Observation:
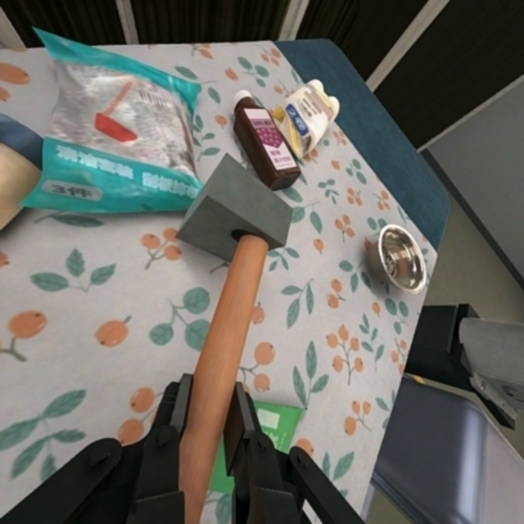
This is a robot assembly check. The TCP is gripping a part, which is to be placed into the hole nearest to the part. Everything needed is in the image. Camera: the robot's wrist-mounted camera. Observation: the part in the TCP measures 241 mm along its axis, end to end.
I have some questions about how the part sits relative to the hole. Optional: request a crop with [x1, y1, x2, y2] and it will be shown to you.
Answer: [190, 210, 340, 360]
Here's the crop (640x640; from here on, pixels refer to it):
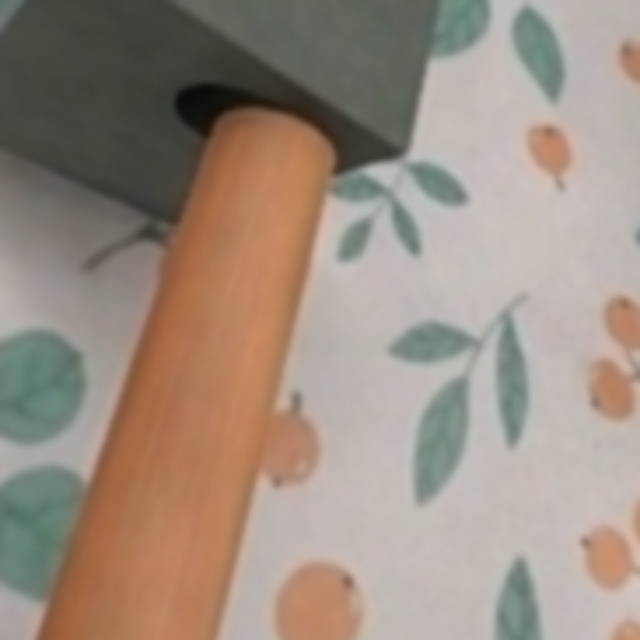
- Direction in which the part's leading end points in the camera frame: [0.23, -0.89, 0.39]
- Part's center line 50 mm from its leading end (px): (207, 372)
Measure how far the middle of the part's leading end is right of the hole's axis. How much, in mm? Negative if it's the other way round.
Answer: 8.5
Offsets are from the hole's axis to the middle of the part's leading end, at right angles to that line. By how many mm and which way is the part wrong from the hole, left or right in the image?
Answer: 8.5 mm right
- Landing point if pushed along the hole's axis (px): (278, 133)
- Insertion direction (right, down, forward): [0.23, -0.91, 0.35]
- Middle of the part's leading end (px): (276, 141)
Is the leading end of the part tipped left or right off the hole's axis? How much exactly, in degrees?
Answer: Right, 1°
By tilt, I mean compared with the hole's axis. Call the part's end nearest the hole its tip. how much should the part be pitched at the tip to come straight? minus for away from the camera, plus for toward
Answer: +2°
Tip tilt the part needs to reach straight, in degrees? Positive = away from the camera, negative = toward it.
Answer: -2°
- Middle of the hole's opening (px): (239, 122)
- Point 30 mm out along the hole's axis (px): (198, 253)
